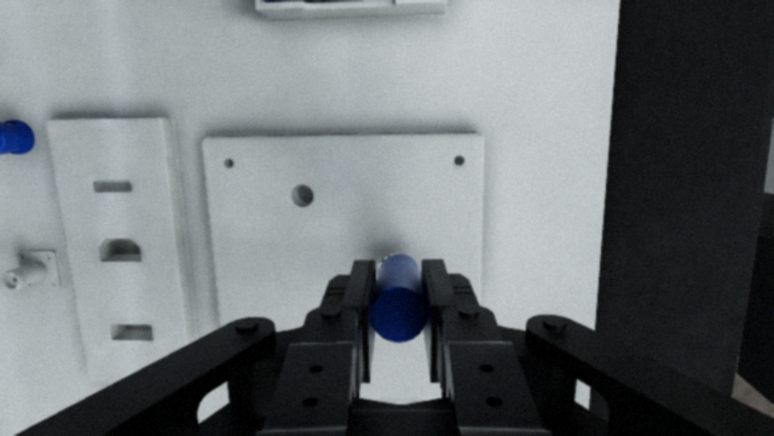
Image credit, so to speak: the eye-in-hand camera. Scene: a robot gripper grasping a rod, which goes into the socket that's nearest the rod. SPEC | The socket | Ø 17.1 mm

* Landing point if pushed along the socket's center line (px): (401, 266)
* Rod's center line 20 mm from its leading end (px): (399, 288)
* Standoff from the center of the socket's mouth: 10.1 mm
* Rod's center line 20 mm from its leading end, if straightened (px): (395, 293)
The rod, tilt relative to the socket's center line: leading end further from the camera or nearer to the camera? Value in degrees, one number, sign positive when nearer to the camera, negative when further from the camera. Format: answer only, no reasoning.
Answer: -6.0
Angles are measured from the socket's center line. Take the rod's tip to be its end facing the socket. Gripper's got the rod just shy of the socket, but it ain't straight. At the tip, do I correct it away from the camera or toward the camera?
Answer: Toward
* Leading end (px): (399, 274)
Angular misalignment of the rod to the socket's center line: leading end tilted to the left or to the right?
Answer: Left
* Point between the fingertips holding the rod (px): (398, 296)
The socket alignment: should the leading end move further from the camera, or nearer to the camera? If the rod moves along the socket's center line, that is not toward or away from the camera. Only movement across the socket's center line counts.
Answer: Further
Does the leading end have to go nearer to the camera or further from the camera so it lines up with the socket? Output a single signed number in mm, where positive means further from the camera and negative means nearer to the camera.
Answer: 3.6
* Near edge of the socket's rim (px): (402, 254)
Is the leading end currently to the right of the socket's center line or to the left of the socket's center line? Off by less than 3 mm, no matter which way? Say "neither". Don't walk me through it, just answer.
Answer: neither
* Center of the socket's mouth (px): (398, 274)
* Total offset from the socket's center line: 3.6 mm
